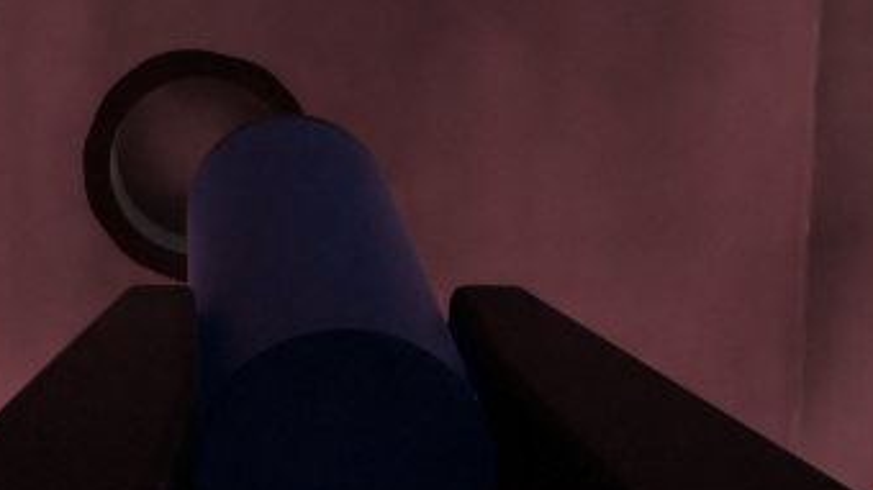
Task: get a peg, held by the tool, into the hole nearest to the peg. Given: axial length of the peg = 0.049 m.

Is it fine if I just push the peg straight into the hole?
Not yet. Tilt the peg's tail end 2.4° left and 4.1° toward the top of the picture, pivoting on its leading end. Move the peg 8 mm left and 1 mm toward the bottom of the picture. Then push it straight in.
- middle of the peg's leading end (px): (288, 210)
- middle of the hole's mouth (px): (201, 168)
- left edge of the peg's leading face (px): (186, 210)
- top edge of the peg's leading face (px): (289, 111)
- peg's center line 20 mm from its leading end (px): (304, 292)
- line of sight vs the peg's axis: 16.5°
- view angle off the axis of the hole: 10.9°
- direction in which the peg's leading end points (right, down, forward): [0.01, -0.19, 0.98]
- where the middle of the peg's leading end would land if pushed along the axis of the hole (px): (284, 156)
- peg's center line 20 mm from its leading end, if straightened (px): (292, 272)
